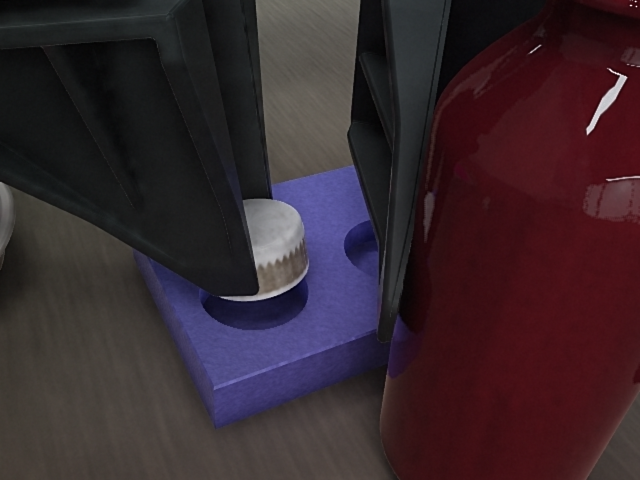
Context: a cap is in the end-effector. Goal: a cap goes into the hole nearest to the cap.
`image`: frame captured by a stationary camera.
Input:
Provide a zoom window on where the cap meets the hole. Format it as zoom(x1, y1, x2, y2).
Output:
zoom(160, 170, 350, 360)
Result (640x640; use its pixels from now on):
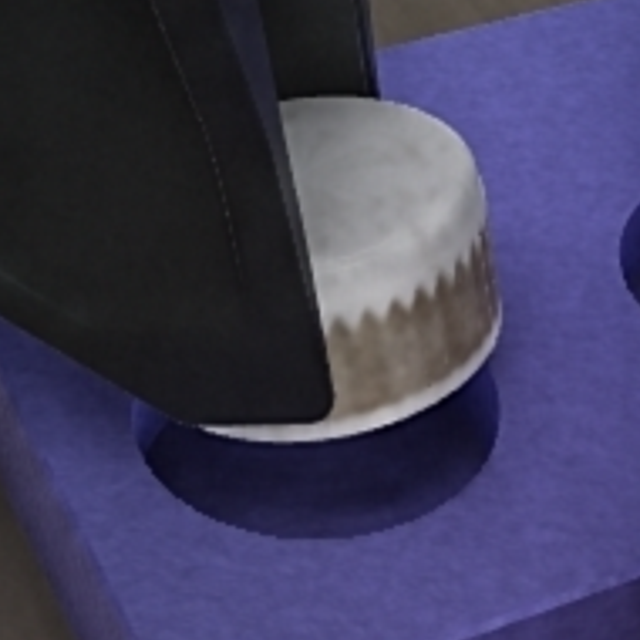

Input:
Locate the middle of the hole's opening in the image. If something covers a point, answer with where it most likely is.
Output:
(317, 405)

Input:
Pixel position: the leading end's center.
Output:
(322, 333)

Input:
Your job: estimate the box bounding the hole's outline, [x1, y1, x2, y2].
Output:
[132, 288, 500, 538]

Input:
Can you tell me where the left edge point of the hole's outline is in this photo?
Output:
(132, 406)

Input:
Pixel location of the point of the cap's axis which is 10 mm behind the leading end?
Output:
(304, 232)

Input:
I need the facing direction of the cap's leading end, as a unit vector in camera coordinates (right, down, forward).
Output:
[0.09, 0.84, 0.53]

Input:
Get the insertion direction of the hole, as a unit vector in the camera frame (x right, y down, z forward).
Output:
[-0.06, 0.78, 0.63]

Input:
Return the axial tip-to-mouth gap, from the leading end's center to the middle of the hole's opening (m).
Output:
0.0059

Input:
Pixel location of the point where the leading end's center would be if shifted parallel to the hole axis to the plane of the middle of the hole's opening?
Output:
(322, 385)

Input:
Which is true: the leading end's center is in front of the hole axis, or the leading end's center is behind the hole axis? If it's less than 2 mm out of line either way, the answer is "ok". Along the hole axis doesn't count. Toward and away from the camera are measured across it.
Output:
behind

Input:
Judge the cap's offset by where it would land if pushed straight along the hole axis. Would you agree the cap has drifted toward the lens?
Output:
No

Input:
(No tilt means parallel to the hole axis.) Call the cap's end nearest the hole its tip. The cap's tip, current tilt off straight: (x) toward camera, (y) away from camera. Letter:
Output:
x

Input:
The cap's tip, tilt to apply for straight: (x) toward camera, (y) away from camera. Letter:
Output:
y

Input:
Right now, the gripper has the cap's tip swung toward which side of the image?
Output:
Right

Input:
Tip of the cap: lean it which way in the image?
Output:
Left
